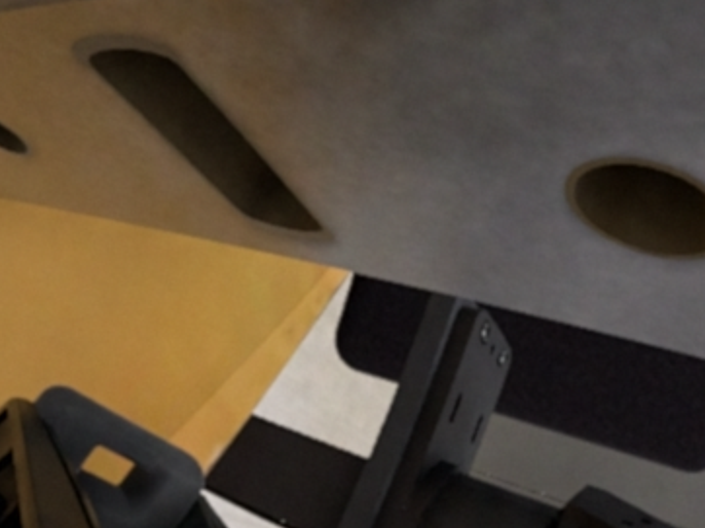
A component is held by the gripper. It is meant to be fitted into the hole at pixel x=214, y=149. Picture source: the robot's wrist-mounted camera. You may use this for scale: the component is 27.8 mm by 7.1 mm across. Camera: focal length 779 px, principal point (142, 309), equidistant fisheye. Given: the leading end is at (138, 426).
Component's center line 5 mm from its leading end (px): (113, 459)
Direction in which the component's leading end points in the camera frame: [0.59, -0.80, -0.09]
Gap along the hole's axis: 27.5 mm
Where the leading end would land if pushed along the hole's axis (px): (239, 221)

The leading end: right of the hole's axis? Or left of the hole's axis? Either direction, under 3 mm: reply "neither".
Right

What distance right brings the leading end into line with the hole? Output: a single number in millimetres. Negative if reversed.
-5.9

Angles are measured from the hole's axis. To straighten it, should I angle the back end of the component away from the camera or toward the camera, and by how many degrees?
Toward the camera, 14 degrees

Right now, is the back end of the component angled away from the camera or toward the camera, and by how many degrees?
Away from the camera, 14 degrees

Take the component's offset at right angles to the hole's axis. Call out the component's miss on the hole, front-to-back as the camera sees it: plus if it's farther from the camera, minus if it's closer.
+17.3 mm

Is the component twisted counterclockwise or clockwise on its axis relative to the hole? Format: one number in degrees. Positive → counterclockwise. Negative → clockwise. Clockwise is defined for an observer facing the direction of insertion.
14
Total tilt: 17°
